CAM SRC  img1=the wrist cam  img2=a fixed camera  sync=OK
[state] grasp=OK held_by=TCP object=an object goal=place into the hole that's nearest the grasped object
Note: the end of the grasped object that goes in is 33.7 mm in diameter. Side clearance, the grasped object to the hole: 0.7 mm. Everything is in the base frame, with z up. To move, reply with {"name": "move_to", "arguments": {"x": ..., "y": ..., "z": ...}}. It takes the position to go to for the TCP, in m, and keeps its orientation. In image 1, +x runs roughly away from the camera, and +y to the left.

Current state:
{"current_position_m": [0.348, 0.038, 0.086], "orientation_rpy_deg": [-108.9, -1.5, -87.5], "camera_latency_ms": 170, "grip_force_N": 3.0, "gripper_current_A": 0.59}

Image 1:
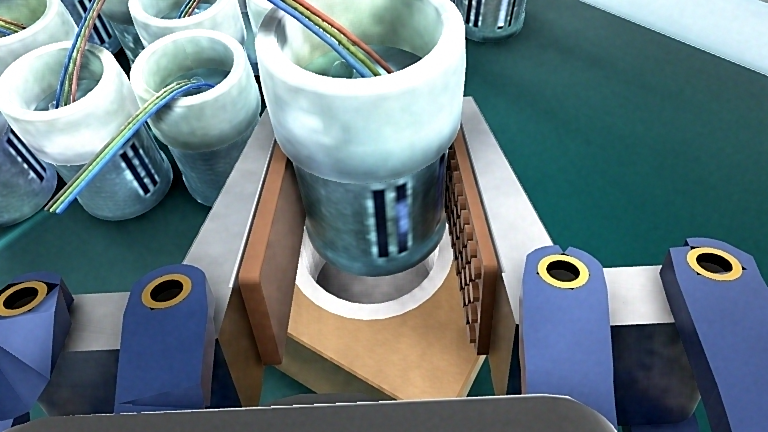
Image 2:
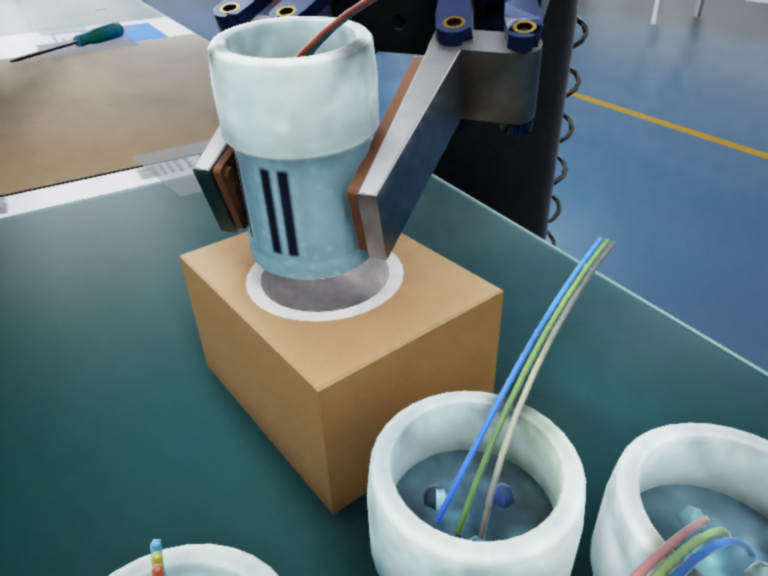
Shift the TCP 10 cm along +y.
{"name": "move_to", "arguments": {"x": 0.348, "y": 0.138, "z": 0.086}}
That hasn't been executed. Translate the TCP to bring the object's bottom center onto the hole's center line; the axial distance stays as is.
{"name": "move_to", "arguments": {"x": 0.348, "y": 0.040, "z": 0.086}}
